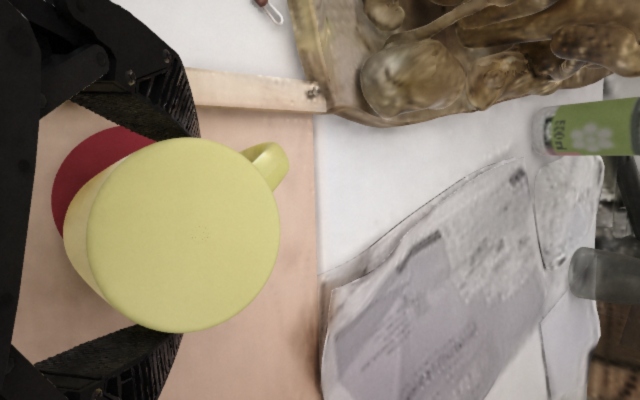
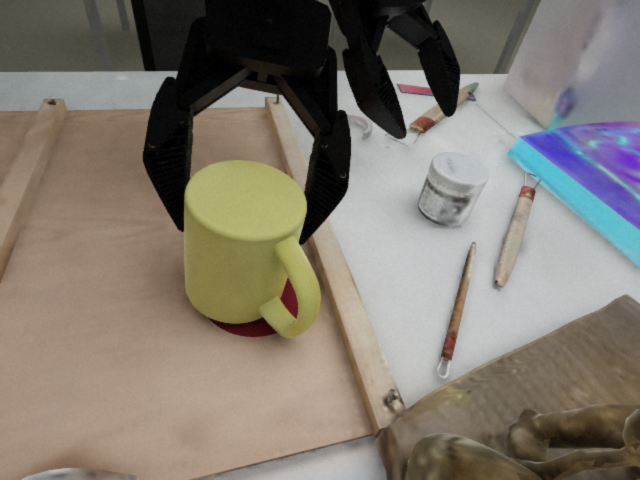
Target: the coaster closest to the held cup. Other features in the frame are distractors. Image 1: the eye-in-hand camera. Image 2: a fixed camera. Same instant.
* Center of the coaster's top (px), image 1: (142,200)
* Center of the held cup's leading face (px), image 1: (141,229)
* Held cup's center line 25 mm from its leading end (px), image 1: (152,230)
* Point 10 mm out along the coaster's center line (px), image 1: (145,201)
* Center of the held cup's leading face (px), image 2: (235,282)
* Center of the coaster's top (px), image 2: (256,288)
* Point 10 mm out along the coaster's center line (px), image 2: (256,280)
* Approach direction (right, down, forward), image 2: [-0.11, 0.71, 0.70]
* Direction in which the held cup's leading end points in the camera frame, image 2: [-0.23, 0.68, 0.69]
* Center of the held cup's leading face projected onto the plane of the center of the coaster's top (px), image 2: (236,288)
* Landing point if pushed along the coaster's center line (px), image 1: (138,227)
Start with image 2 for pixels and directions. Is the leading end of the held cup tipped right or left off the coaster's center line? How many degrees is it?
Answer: 6.6° left
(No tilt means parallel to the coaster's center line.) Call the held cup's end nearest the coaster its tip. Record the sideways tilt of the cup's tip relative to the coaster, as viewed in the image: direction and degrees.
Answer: Left, 6.6°
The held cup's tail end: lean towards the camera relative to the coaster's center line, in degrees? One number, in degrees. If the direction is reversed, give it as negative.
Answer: 2.0
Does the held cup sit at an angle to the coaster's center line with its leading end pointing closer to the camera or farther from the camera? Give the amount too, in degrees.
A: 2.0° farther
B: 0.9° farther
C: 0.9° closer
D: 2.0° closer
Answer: A
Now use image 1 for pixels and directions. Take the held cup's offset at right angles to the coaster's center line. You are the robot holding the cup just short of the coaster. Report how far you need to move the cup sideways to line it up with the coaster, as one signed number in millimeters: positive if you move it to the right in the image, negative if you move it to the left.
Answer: +2.7 mm
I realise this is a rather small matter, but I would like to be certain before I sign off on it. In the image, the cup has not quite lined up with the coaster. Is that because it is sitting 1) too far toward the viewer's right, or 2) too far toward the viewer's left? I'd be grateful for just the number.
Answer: 2
